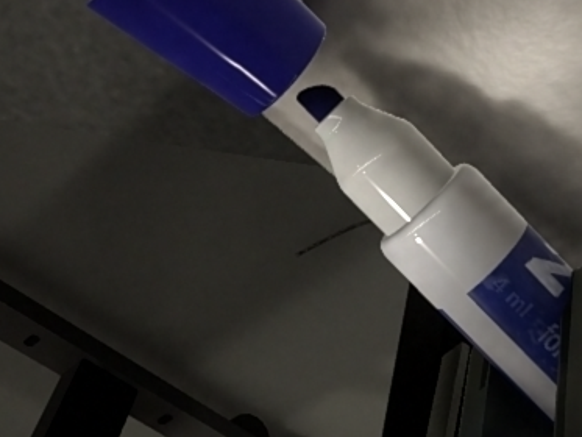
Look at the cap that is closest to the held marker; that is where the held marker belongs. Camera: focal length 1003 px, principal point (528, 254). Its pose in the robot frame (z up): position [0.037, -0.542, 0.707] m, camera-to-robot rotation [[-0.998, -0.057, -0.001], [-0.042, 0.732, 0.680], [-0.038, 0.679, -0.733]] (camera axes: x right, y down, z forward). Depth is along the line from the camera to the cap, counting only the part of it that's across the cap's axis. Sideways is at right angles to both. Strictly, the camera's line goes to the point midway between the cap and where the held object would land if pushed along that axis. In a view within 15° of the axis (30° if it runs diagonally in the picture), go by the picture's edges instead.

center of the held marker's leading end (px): (302, 89)
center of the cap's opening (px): (286, 70)
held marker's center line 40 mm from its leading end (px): (508, 300)
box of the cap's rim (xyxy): [252, 30, 321, 111]
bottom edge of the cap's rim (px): (253, 110)
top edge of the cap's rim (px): (320, 30)
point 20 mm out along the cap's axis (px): (399, 163)
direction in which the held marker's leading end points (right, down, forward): [-0.68, -0.71, -0.21]
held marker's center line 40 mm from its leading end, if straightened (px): (508, 258)
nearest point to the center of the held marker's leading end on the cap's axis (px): (305, 86)
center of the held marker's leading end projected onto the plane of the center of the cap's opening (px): (283, 73)

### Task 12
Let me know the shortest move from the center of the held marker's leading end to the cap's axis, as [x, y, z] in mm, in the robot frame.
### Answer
[-0.4, -0.4, -0.2]

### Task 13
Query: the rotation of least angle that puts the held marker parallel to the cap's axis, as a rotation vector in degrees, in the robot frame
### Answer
[-12, -12, -4]

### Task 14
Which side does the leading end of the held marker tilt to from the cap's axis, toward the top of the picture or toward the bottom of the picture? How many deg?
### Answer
up, 6°

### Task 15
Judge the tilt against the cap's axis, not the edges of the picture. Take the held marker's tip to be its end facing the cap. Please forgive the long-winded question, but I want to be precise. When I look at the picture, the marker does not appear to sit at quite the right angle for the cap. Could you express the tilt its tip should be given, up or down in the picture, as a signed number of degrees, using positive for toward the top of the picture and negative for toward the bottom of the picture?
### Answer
-6°

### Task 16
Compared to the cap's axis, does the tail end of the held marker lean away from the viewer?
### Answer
no

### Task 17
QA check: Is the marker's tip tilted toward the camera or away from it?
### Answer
The tip is tilted 17° away from the camera.

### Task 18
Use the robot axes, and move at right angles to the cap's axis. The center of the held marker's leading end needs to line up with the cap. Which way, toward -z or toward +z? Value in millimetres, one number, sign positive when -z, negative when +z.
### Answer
0

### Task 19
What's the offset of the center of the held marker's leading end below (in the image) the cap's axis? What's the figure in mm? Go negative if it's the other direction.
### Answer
1

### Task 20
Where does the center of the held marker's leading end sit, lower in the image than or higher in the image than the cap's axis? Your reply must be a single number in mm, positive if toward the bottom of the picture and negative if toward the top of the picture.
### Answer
1
